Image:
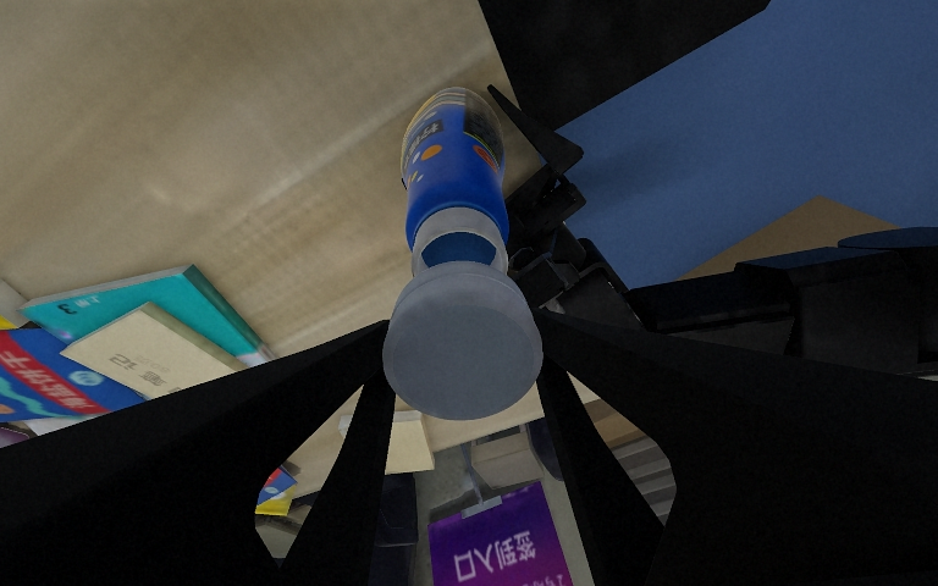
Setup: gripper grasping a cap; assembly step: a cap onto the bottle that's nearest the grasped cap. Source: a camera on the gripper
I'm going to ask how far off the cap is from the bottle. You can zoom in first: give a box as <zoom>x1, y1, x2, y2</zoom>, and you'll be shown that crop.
<zoom>300, 190, 580, 470</zoom>
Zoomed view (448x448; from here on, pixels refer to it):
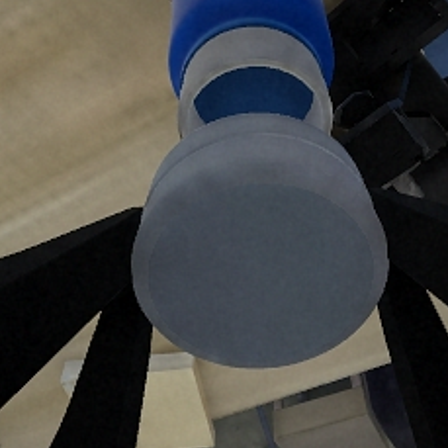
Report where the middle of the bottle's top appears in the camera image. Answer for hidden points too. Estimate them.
(255,127)
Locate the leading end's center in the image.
(257,212)
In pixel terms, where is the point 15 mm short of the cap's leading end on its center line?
(260,261)
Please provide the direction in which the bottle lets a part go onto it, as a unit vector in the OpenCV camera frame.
[-0.06, -0.62, 0.79]
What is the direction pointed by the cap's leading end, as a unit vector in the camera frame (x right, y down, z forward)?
[-0.05, -0.45, 0.89]
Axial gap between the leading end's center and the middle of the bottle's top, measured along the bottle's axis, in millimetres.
24 mm
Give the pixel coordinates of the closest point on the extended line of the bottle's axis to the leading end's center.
(260,199)
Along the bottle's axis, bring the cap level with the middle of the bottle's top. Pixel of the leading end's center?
(253,139)
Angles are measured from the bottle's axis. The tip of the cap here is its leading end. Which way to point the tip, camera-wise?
Toward the camera.
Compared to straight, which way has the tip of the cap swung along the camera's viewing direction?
Away from the camera
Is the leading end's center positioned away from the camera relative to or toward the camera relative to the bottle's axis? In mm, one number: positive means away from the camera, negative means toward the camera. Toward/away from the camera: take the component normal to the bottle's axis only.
3
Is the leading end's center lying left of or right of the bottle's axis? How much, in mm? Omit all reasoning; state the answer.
1 mm left
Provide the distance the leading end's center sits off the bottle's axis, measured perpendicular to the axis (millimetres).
3
